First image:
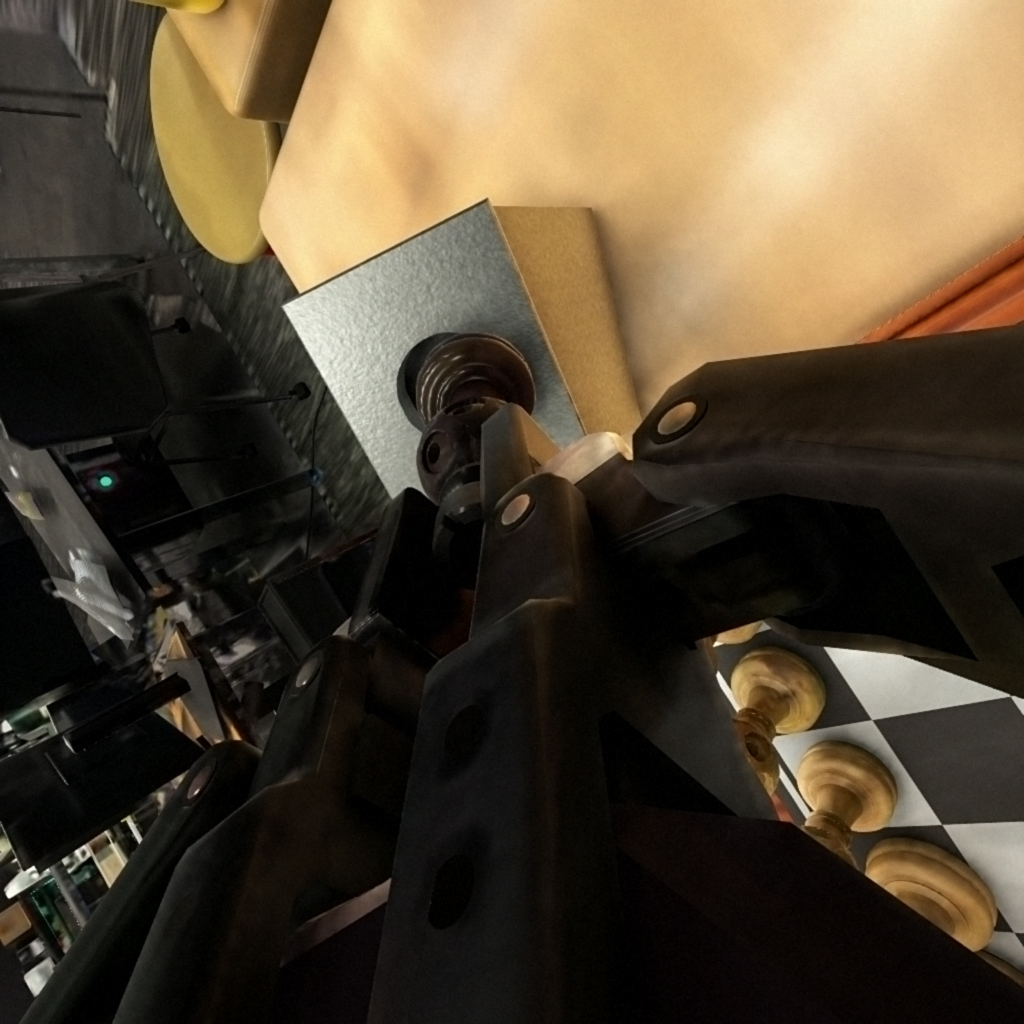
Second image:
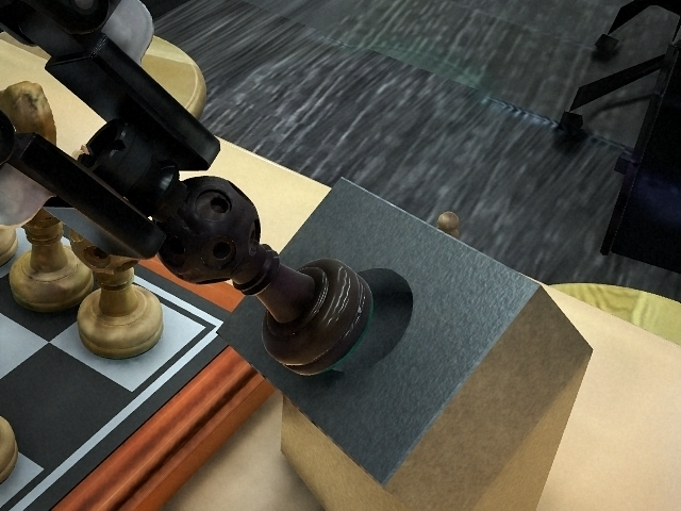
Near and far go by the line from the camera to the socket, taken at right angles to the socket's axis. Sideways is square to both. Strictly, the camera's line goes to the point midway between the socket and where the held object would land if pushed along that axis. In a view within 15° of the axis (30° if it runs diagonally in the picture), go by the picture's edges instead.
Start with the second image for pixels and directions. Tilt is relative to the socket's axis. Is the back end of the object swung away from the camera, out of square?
Yes

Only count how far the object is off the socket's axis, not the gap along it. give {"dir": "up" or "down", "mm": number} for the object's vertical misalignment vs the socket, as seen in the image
{"dir": "down", "mm": 6.9}

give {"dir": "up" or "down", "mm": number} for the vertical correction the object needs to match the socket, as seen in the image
{"dir": "up", "mm": 6.9}

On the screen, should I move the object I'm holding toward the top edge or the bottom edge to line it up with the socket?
top
